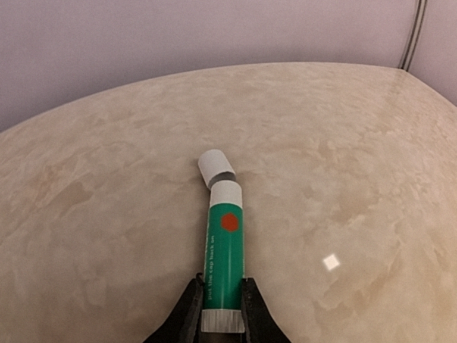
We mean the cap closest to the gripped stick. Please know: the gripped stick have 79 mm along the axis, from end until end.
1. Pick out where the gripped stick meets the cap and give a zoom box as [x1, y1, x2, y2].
[180, 150, 350, 320]
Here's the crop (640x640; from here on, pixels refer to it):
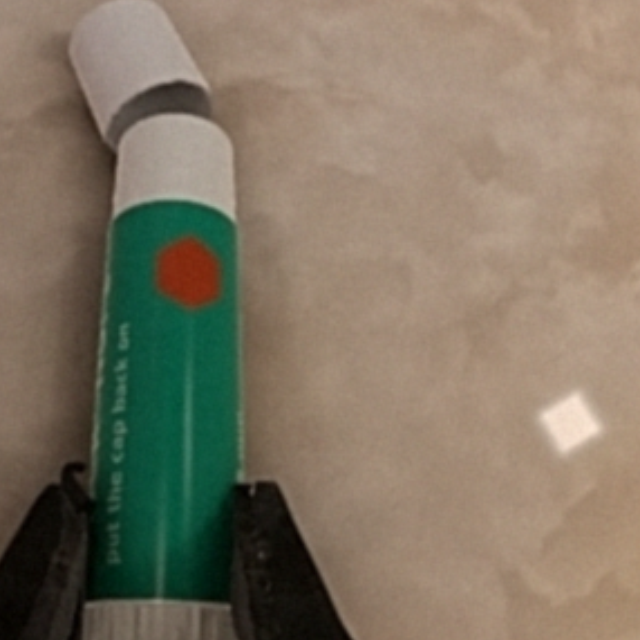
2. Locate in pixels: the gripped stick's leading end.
(175, 149)
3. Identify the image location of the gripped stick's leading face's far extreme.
(189, 180)
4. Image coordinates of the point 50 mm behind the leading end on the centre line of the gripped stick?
(167, 461)
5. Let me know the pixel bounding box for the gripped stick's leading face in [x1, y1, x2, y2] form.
[119, 112, 231, 181]
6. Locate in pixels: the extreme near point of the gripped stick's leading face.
(160, 113)
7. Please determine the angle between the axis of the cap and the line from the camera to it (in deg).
52 deg
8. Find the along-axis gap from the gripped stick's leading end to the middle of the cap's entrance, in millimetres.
7.5 mm
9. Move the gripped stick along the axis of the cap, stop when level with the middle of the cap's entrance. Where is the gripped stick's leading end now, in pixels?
(159, 115)
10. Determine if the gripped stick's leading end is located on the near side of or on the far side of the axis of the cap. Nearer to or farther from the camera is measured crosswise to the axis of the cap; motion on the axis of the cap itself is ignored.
Near side
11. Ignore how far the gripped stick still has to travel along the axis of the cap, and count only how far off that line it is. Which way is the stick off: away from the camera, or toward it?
toward
